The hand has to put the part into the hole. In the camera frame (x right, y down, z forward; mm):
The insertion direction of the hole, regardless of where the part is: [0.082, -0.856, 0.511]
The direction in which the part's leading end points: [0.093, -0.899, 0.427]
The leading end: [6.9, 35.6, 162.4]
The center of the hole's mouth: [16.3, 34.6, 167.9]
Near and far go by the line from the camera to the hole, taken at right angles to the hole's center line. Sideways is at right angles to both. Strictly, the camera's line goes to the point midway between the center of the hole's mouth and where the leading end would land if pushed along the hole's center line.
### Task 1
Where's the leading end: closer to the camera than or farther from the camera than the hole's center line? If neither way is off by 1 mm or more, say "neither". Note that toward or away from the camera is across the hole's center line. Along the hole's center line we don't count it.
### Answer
Closer
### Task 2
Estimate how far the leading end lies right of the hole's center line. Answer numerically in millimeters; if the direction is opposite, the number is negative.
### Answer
-8.8
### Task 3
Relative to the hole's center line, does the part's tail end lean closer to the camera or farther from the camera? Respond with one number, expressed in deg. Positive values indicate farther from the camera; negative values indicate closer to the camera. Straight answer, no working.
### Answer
5.3
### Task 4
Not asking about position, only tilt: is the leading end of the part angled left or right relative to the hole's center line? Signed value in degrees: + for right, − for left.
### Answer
0.8
